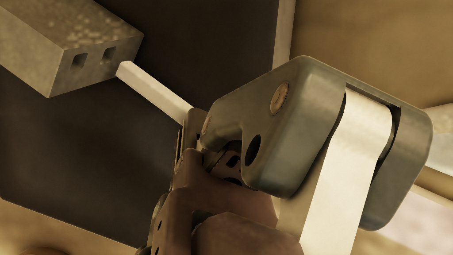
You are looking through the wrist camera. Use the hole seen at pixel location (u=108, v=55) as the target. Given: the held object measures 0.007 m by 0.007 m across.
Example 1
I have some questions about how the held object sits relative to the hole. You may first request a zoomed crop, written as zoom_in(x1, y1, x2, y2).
zoom_in(80, 10, 180, 110)
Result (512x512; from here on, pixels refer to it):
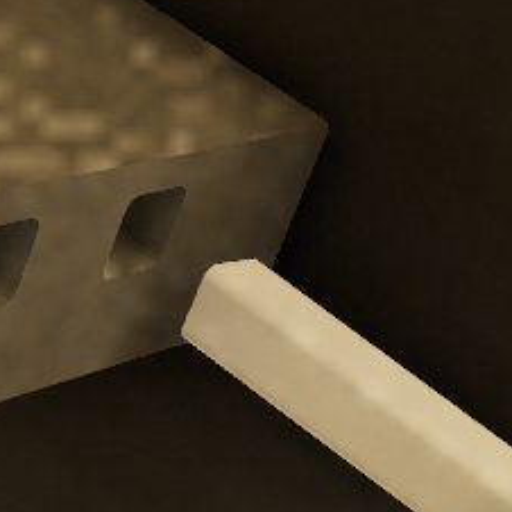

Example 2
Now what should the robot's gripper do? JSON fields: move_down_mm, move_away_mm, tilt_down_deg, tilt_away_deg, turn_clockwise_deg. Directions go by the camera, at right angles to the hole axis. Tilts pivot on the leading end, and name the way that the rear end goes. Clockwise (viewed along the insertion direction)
{"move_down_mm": -0.9, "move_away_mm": -6.4, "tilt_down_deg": -2, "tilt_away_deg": 4, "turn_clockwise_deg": -1}
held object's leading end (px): (220, 298)
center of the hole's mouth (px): (144, 232)
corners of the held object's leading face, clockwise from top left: (208, 265), (262, 257), (231, 329), (177, 339)
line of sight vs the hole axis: 63°
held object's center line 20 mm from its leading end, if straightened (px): (414, 431)
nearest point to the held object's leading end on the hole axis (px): (198, 269)
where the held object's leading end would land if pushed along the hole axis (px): (168, 262)
